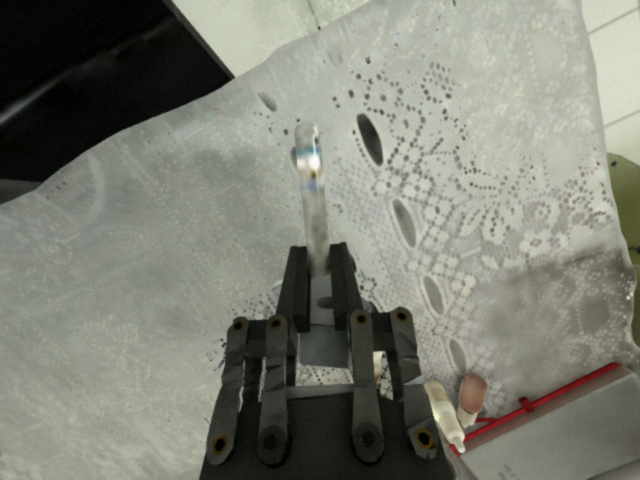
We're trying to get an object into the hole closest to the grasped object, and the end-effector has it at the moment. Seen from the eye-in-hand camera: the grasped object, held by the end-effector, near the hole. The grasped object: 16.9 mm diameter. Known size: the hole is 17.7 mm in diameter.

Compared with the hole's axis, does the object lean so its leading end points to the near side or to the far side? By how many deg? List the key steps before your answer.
If it were straight, the object would be seen about 67° from end-on
It's seen about 63° from end-on
Its rear end leans 67 - 63 = 4° to the near side, so its leading end points to the far side
Answer: 4° to the far side
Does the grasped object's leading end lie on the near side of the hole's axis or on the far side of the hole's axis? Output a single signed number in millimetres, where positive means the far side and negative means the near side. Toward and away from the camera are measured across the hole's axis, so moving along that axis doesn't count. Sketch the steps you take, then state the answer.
Leading end at [320, 271], hole at [328, 302]
Gap along the axis ≈ 24.6 mm
Pushed straight in, it lands at [321, 301]
Its miss has a component of 1.4 px to the far side
Scale that way ≈ 0.68 px/mm
Offset = 1.4 / 0.68 = 2.1 mm
Answer: 2.1
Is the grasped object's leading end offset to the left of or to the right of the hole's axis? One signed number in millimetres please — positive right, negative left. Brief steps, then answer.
Leading end at [320, 271], hole at [328, 302]
Gap along the axis ≈ 24.6 mm
Pushed straight in, it lands at [321, 301]
Its miss has a component of 7.0 px left
Scale that way ≈ 1.32 px/mm
Offset = 7.0 / 1.32 = 5.3 mm
Answer: -5.3
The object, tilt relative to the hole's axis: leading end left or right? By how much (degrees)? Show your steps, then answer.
Leading end at [320, 271]
50 mm back along its center line: [314, 204]
If it were straight, that would be at [319, 202]
The difference has a component of 5.7 px left
At about 1.49 px/mm, that's 5.7 / 1.49 = 3.8 mm
Its rear end leans asin(3.8 / 50) = 4° that way, so its leading end points right
Answer: 4° right
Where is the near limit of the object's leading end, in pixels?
[320, 276]
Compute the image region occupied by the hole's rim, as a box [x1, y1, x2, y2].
[316, 296, 339, 308]
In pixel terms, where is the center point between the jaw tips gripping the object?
[319, 257]
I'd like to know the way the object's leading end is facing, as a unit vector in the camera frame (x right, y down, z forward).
[0.09, 0.94, 0.33]
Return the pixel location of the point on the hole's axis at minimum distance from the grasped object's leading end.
[328, 272]
